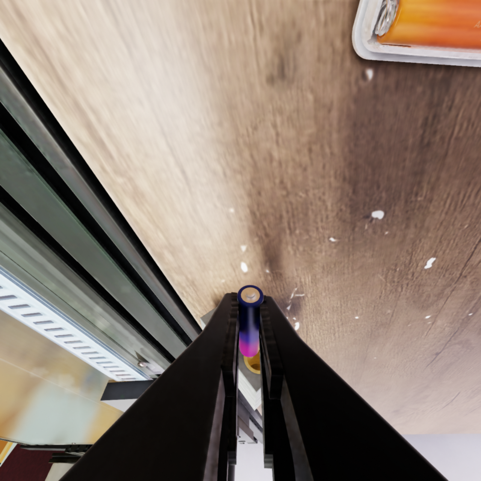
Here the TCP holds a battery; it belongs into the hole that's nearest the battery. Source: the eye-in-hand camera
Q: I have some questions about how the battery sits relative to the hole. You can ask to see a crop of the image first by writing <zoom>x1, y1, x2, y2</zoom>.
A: <zoom>190, 300, 290, 400</zoom>
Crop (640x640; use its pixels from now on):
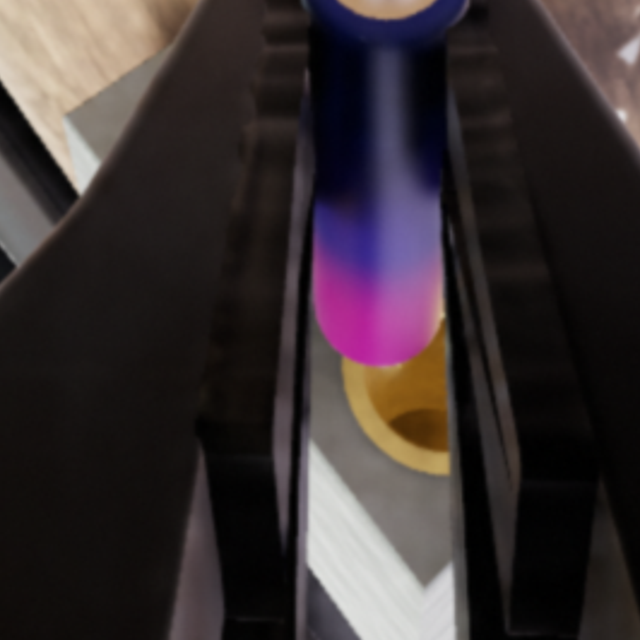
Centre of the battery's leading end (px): (378, 304)
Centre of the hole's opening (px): (442, 365)
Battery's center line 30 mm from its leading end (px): (383, 92)
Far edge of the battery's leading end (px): (383, 242)
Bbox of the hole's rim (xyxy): [362, 285, 523, 451]
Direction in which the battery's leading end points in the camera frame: [0.02, 0.77, 0.64]
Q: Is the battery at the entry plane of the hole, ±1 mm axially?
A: No
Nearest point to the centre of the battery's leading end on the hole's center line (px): (448, 303)
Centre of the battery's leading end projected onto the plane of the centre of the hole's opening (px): (376, 366)
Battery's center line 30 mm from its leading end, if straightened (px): (384, 97)
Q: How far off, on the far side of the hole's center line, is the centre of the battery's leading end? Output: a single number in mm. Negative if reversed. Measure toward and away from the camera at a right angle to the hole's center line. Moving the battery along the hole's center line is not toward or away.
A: -0.7
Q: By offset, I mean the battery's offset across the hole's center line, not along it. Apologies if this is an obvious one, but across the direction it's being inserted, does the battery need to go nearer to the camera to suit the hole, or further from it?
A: further
